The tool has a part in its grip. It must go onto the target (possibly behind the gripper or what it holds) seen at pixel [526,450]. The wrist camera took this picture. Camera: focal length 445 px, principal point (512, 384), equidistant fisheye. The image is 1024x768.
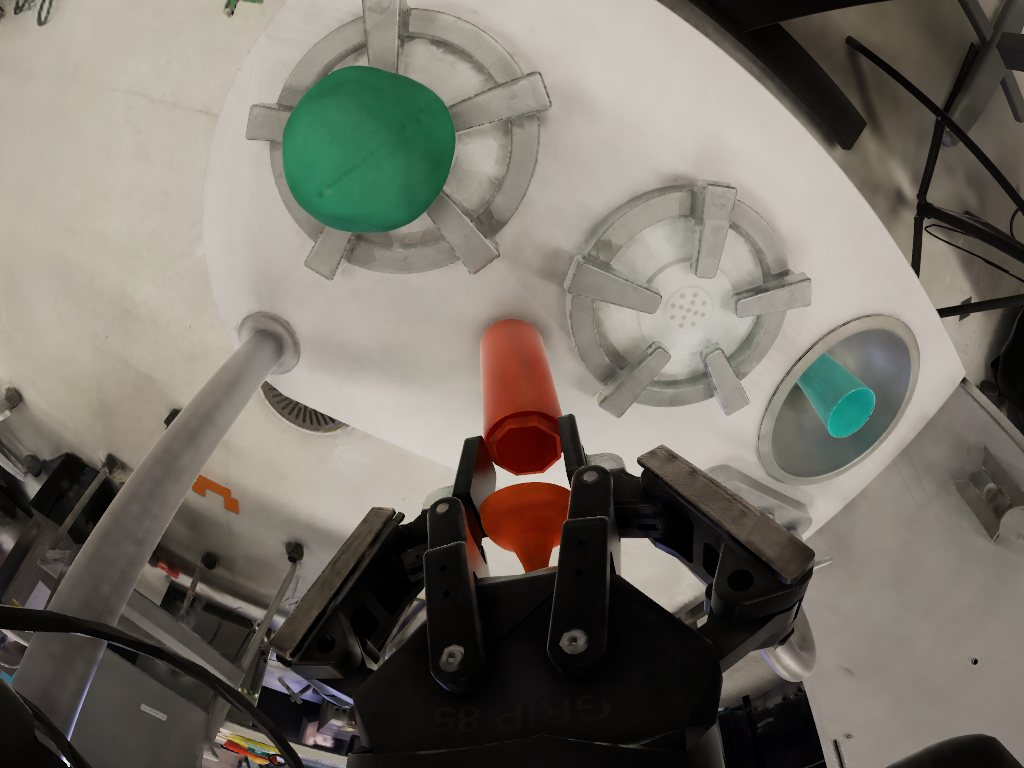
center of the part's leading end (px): (529, 511)
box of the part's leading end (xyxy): [478, 480, 579, 536]
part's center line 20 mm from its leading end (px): (532, 561)
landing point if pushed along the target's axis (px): (526, 452)
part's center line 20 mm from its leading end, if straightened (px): (531, 558)

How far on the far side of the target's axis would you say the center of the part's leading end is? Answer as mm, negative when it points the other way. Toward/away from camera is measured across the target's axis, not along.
1

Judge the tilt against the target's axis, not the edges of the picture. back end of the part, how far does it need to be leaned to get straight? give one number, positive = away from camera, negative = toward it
-6°

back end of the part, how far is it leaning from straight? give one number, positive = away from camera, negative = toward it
+6°
